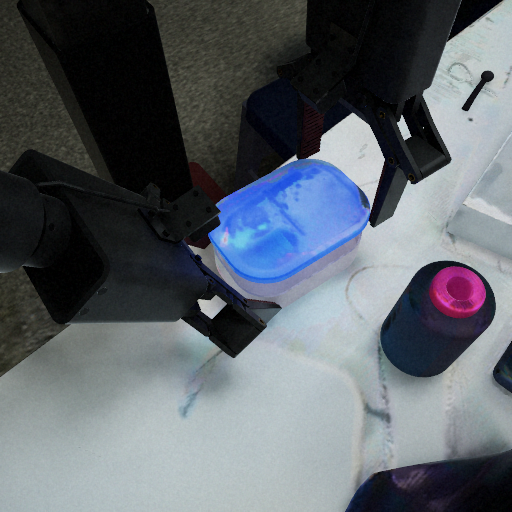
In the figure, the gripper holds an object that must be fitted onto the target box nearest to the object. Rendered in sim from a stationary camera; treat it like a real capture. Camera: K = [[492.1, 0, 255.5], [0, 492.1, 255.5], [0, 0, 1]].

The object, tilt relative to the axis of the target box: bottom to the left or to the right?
right

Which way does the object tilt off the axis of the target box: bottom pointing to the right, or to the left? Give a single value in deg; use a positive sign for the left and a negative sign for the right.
-3

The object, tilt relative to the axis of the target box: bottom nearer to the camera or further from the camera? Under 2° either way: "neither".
nearer

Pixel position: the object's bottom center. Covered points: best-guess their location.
(288, 218)

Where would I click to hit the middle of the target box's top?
(287, 234)

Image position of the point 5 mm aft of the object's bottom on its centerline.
(288, 214)

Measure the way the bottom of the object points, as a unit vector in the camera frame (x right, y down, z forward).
[0.06, 0.55, 0.83]

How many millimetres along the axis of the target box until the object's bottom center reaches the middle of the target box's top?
24.7 mm

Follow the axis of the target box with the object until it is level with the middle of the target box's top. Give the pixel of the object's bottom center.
(287, 233)

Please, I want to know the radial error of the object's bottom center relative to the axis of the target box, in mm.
0.8 mm
